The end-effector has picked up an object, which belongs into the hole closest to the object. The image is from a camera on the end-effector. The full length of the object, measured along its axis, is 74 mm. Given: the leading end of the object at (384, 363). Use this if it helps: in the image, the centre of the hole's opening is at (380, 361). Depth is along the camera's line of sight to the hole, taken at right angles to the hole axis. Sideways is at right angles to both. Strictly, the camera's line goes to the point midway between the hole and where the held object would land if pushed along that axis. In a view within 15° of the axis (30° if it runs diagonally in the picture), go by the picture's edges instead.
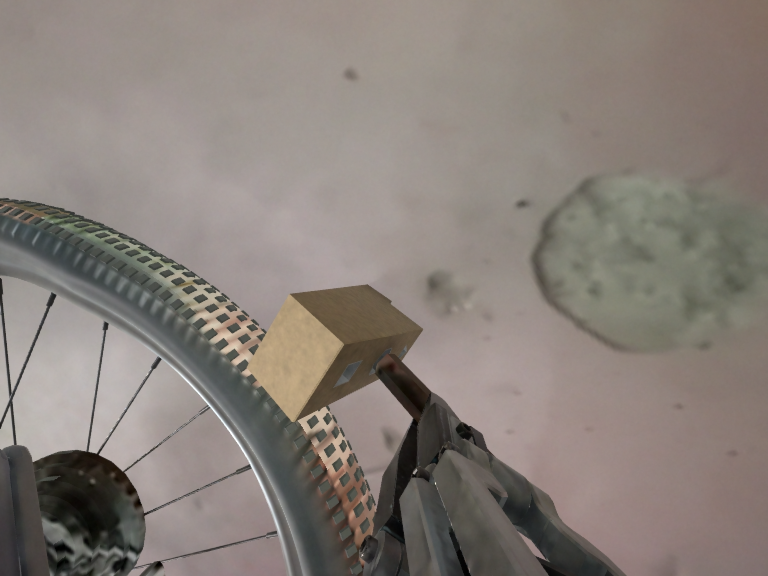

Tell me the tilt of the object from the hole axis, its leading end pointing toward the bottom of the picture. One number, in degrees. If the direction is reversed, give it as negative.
-3
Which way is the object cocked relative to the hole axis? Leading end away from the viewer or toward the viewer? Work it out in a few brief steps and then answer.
If it were straight, the object would be seen about 77° from end-on
It's seen about 62° from end-on
Its tail end leans 77 - 62 = 15° toward the viewer, so its leading end points away from the viewer
So: Away
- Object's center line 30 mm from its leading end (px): (423, 403)
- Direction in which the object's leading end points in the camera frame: [-0.63, -0.48, 0.61]
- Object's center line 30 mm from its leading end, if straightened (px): (428, 402)
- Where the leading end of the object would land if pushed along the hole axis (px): (381, 360)
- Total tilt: 15 deg
